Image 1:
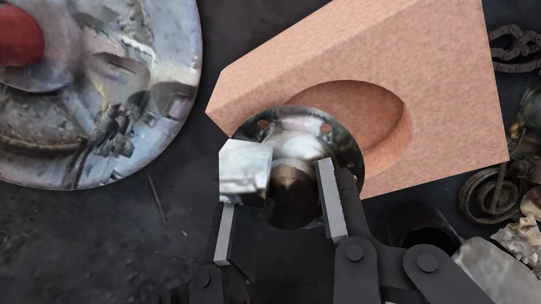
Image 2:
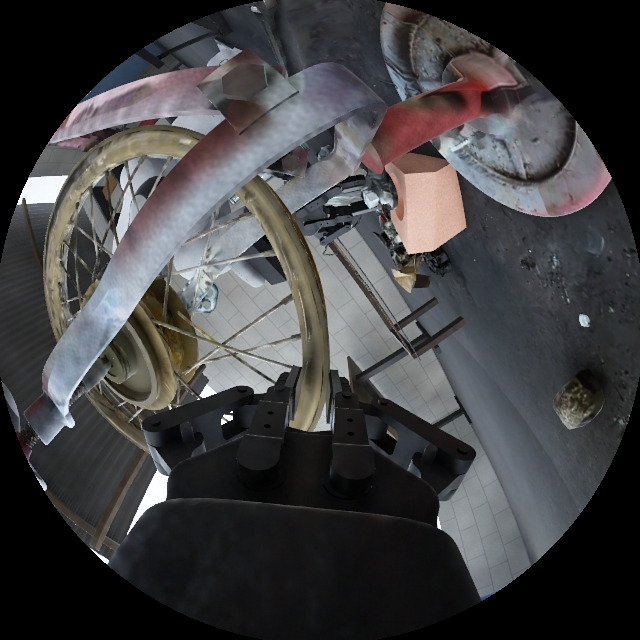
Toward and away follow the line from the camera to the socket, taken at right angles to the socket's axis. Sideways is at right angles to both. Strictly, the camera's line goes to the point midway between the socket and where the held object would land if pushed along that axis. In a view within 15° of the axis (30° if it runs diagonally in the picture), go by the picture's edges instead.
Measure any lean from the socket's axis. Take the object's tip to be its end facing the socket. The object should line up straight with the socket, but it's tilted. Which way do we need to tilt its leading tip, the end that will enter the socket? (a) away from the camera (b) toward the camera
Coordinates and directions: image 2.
b

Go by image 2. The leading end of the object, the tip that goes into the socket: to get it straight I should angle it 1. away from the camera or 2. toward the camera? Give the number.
2

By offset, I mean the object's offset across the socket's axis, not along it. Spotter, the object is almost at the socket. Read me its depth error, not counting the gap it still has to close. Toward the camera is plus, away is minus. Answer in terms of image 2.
+16.6 mm

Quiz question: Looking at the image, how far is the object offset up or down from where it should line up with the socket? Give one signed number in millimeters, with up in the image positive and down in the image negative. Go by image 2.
+17.4 mm

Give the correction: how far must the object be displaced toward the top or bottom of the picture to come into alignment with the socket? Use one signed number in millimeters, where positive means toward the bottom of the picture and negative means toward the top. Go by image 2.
+17.4 mm

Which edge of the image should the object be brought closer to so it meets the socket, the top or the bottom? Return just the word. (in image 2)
bottom

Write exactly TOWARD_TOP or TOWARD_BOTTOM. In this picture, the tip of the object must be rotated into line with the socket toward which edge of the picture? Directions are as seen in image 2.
TOWARD_BOTTOM
